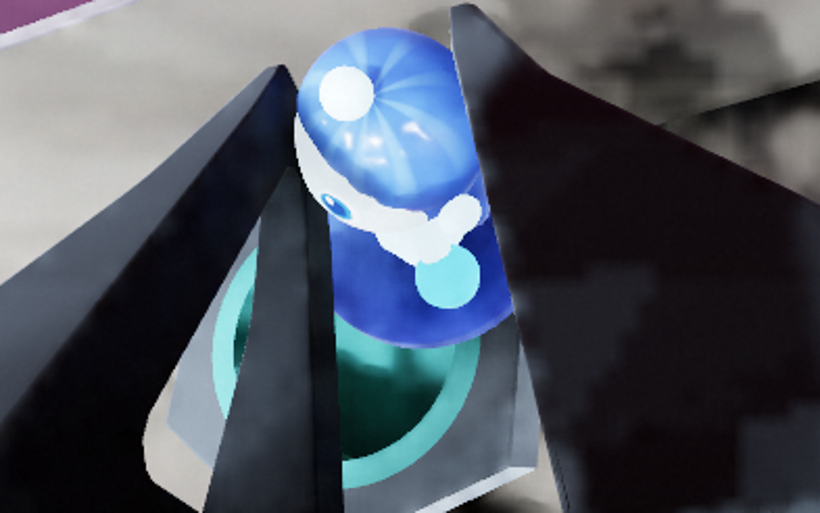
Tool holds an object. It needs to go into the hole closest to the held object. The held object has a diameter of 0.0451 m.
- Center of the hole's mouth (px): (340, 335)
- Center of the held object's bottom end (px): (426, 225)
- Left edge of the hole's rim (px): (233, 340)
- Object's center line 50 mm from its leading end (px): (343, 98)
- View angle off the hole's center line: 25 degrees
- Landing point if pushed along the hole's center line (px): (442, 242)
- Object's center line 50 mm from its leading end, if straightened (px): (310, 94)

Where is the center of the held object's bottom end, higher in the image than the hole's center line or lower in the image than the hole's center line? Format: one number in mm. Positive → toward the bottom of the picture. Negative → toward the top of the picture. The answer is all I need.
-17.3

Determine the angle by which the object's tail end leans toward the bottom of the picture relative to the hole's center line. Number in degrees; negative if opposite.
+1

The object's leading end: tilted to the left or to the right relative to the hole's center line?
Left

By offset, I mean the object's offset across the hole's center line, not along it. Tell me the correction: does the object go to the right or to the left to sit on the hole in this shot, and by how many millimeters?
To the left, 20.7 millimeters

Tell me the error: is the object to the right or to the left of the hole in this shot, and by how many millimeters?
To the right, 20.7 millimeters
